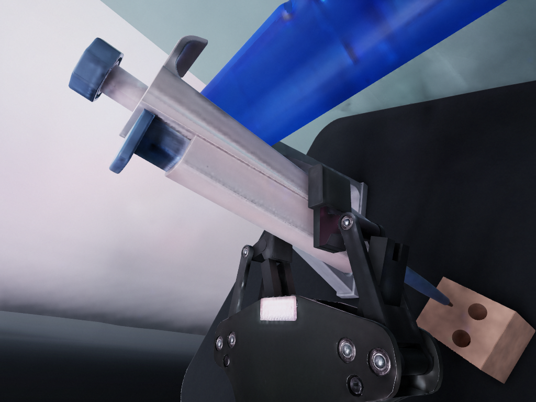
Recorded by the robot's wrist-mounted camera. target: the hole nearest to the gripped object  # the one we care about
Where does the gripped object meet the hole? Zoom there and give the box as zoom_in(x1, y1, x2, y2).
zoom_in(410, 270, 510, 370)
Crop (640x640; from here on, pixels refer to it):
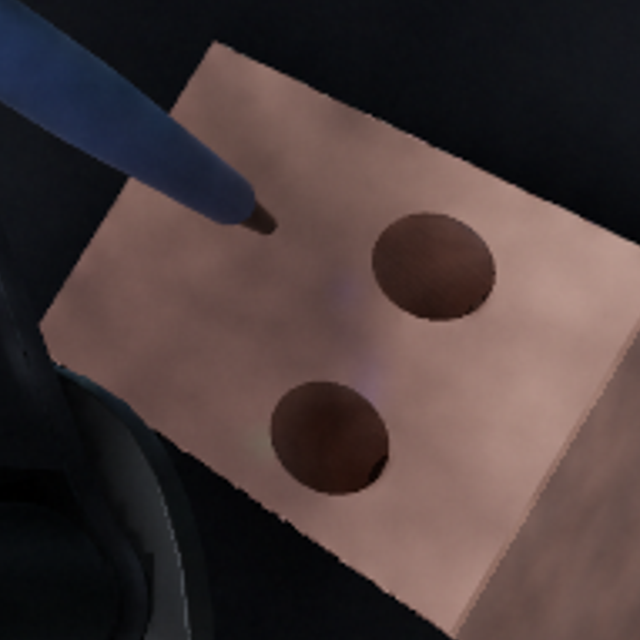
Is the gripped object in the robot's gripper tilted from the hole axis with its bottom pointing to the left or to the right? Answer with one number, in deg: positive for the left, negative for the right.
-1.4
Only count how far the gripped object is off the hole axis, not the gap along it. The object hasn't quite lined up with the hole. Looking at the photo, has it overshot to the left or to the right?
It has overshot to the left.
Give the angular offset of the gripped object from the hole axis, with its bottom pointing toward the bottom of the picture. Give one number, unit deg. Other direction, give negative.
-1.4
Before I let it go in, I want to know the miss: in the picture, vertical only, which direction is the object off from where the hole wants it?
Down
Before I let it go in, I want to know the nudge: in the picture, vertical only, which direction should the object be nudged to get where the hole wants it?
Up
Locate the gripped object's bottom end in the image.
[264, 223]
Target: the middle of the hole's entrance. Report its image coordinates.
[432, 266]
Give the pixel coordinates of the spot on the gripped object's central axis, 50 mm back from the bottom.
[29, 64]
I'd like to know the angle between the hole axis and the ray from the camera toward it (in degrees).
24.0 deg
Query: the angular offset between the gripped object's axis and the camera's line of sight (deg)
26.5 deg
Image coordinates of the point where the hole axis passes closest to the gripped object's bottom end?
[323, 176]
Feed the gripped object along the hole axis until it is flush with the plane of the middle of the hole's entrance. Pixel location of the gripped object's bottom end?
[376, 309]
